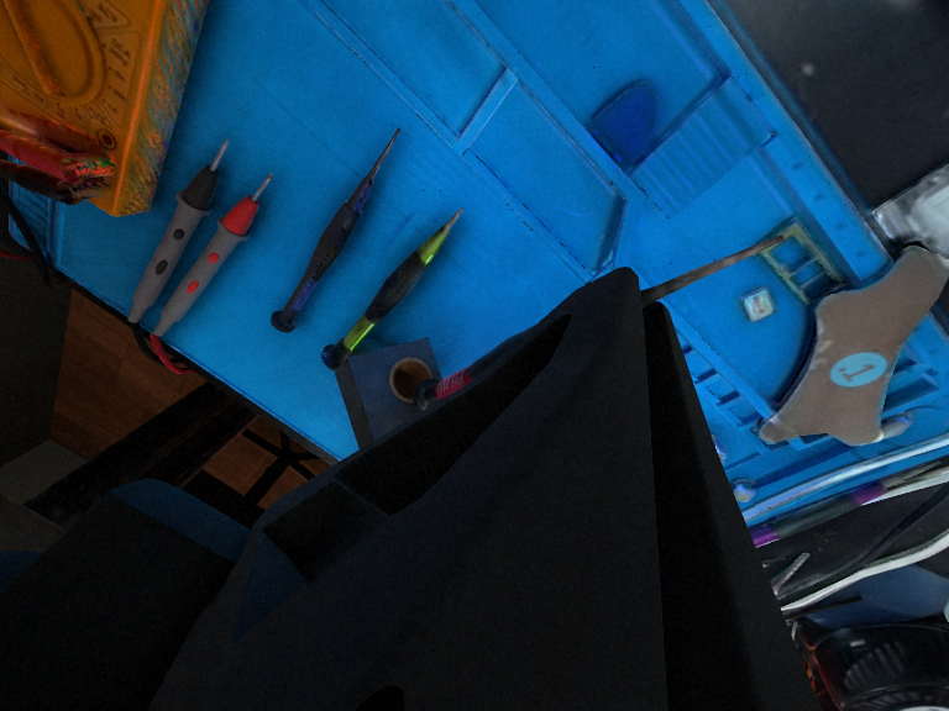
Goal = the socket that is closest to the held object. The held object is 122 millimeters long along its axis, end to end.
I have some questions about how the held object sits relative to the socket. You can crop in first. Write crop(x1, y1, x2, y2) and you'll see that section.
crop(360, 360, 510, 510)
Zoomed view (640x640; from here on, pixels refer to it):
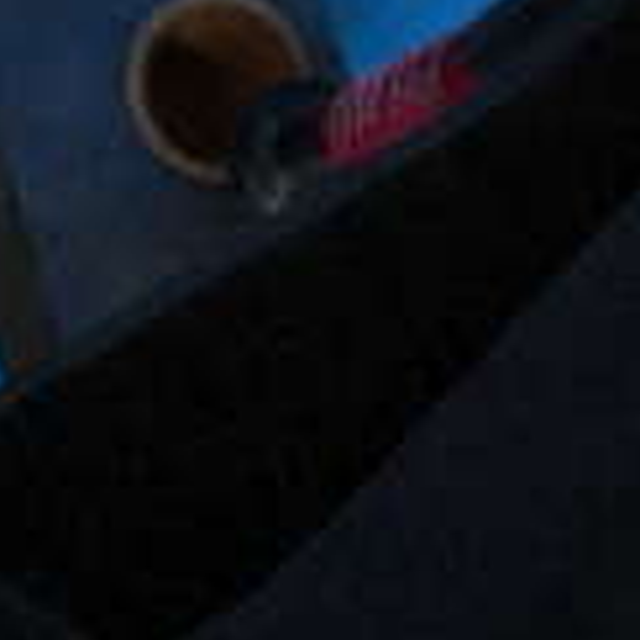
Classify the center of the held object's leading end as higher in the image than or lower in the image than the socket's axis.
lower
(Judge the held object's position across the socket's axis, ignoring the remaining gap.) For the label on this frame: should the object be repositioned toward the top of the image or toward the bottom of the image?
Top
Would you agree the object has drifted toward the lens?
No
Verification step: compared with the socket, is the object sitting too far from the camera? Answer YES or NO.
YES
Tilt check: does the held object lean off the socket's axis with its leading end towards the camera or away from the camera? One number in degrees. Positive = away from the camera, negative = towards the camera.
-5
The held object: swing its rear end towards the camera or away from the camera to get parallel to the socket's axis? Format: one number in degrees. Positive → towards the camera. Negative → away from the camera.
5
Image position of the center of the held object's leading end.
(287, 159)
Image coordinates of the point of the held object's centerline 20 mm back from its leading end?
(381, 117)
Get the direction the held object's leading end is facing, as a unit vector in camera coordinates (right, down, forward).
[-0.53, 0.29, 0.80]
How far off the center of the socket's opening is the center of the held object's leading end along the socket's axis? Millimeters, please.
3.6 mm
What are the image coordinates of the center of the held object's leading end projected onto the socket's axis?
(235, 77)
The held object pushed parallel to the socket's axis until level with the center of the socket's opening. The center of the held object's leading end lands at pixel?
(274, 164)
